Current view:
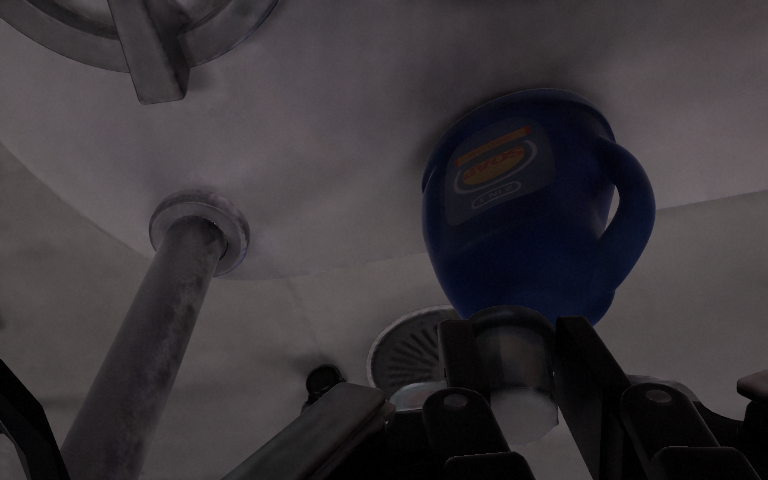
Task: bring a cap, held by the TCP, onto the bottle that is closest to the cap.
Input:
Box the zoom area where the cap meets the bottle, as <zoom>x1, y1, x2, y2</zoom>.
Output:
<zoom>340, 140, 670, 470</zoom>
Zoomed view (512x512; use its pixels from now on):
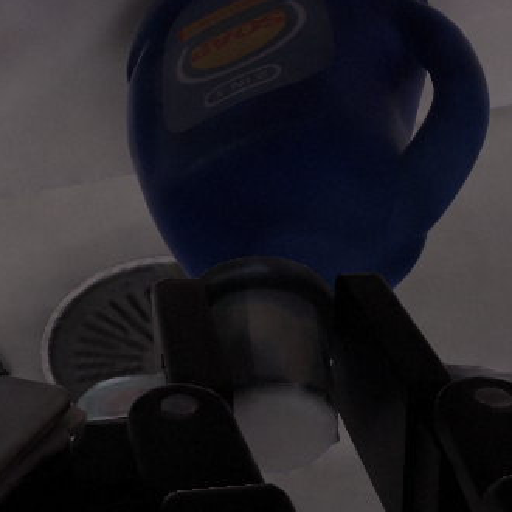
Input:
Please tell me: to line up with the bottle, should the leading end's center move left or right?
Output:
right
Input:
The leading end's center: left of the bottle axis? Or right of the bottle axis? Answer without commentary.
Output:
left
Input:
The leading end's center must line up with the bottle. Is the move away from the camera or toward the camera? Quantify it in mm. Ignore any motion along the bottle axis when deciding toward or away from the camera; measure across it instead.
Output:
14.1 mm away
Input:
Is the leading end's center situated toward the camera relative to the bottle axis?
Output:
yes
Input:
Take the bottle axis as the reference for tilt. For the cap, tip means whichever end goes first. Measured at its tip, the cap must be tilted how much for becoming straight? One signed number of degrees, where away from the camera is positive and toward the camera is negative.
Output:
-2°
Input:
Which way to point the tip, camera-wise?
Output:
Toward the camera.
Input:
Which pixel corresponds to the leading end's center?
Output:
(255, 317)
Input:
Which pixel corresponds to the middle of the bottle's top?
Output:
(304, 278)
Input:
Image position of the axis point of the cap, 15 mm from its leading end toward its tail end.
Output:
(265, 385)
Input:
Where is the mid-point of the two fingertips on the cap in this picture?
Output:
(264, 333)
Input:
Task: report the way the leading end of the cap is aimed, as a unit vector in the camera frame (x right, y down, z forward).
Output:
[0.05, -0.55, 0.83]
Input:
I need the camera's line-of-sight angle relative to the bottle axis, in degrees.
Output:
43
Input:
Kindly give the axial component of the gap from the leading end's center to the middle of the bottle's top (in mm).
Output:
22.8
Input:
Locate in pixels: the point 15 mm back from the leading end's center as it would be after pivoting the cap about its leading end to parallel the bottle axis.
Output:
(263, 388)
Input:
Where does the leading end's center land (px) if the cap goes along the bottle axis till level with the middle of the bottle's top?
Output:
(245, 226)
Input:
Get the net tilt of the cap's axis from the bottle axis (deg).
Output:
2
